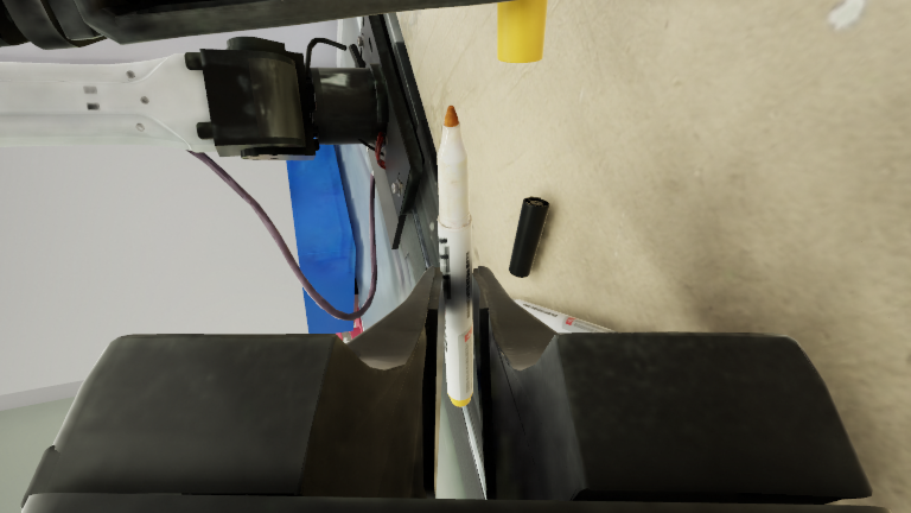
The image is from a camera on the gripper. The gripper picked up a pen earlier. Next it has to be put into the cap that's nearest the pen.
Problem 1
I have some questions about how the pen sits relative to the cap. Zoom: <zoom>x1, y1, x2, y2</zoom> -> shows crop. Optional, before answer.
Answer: <zoom>300, 0, 640, 340</zoom>
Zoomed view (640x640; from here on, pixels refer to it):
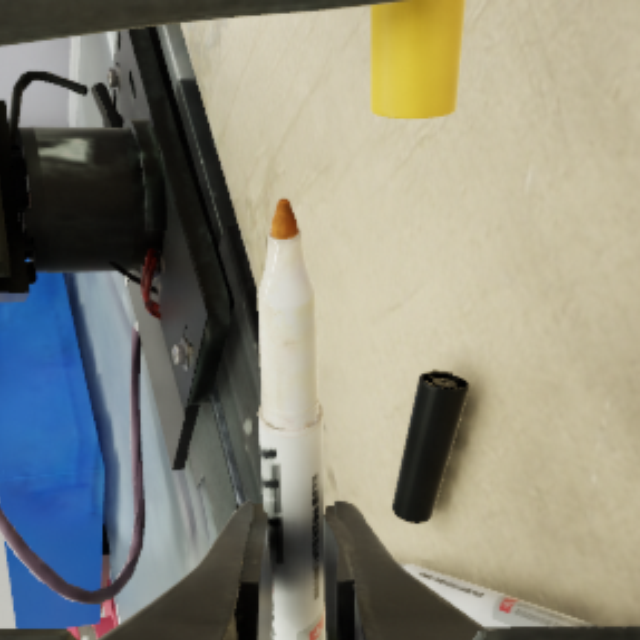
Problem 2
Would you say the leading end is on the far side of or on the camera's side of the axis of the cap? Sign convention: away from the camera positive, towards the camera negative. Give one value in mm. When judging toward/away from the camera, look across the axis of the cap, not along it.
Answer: -9
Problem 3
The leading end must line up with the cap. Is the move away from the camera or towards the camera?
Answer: away
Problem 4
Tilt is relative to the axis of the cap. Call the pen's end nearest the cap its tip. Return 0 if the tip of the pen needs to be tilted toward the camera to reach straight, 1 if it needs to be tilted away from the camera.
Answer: 1
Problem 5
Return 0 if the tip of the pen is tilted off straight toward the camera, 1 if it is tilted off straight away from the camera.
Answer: 0
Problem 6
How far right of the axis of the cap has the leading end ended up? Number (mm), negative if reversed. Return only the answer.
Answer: -16
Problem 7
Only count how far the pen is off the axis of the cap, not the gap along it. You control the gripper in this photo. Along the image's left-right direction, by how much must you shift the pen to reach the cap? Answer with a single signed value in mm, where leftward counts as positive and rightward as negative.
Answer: -16 mm
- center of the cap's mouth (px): (413, 110)
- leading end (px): (283, 199)
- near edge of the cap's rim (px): (415, 118)
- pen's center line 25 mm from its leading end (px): (289, 363)
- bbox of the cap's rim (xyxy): [376, 103, 450, 118]
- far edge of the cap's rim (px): (410, 103)
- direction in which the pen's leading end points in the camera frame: [-0.02, -0.73, -0.69]
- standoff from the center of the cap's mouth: 8 mm
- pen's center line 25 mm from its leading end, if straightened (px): (291, 379)
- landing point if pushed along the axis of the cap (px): (280, 129)
